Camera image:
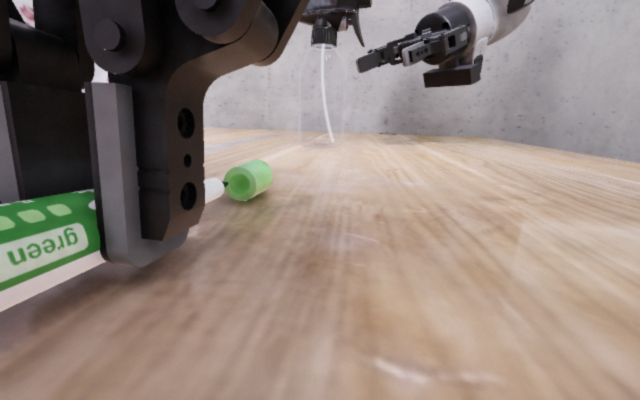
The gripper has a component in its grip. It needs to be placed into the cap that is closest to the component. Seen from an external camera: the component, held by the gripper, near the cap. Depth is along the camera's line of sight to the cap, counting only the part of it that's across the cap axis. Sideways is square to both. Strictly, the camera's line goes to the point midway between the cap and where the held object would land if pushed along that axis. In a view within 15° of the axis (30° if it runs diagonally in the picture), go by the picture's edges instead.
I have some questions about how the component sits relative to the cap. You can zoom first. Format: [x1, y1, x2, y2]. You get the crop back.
[170, 130, 270, 230]
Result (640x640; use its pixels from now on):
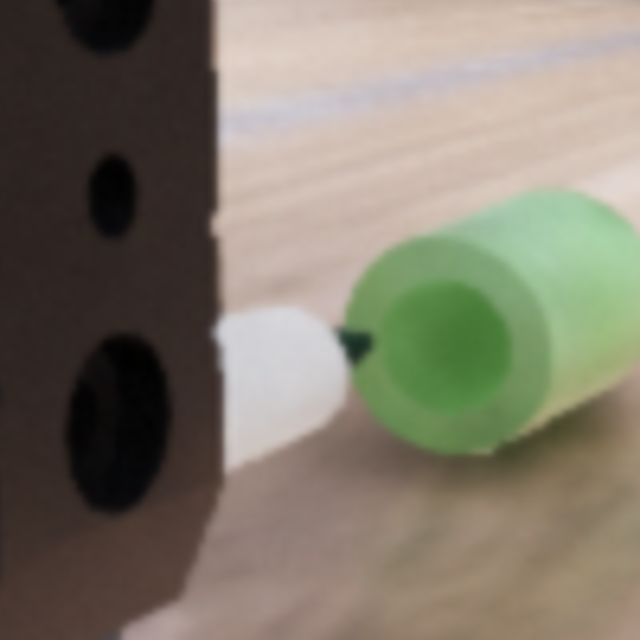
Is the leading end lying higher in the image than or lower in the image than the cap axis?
higher
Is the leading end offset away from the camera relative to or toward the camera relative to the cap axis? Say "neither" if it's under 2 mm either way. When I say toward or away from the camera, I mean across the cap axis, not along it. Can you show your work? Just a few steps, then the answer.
Leading end at (354, 347), cap at (446, 346)
Gap along the axis ≈ 9.6 mm
Pushed straight in, it lands at (415, 320)
Its miss has a component of 15.9 px away from the camera
Scale that way ≈ 13.12 px/mm
Offset = 15.9 / 13.12 = 1.2 mm
Answer: neither
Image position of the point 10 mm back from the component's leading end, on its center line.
(277, 371)
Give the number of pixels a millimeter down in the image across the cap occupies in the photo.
14.5
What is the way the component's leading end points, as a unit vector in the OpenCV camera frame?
[0.18, -0.20, 0.96]
